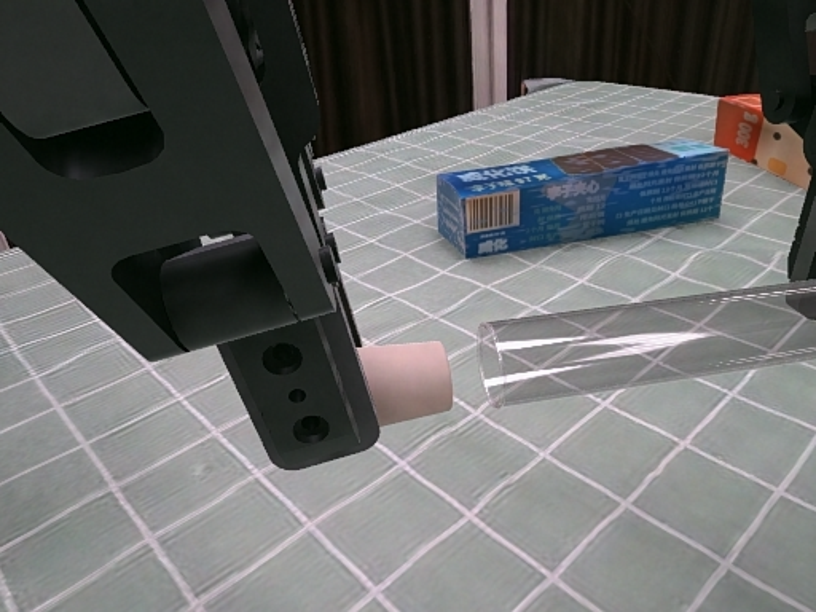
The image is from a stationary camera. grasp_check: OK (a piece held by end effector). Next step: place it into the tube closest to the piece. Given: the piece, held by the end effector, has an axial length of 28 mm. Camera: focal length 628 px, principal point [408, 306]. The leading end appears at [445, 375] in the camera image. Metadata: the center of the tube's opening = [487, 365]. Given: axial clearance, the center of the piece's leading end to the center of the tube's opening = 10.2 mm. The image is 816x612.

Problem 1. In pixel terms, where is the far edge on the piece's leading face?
[440, 376]

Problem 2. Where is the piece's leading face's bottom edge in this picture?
[451, 410]

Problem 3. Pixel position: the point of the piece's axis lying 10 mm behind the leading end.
[400, 382]

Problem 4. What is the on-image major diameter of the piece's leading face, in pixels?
71

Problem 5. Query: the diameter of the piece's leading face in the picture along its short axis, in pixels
12

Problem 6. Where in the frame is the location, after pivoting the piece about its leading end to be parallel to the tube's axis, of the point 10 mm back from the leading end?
[400, 381]

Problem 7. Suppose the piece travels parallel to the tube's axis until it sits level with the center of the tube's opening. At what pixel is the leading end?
[490, 369]

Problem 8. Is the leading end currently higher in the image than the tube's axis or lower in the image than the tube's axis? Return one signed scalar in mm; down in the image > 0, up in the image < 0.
0.9

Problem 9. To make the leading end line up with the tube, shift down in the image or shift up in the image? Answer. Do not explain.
Up

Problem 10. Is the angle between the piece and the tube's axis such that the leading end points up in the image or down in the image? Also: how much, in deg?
1° up

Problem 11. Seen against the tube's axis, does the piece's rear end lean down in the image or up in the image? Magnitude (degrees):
1° down
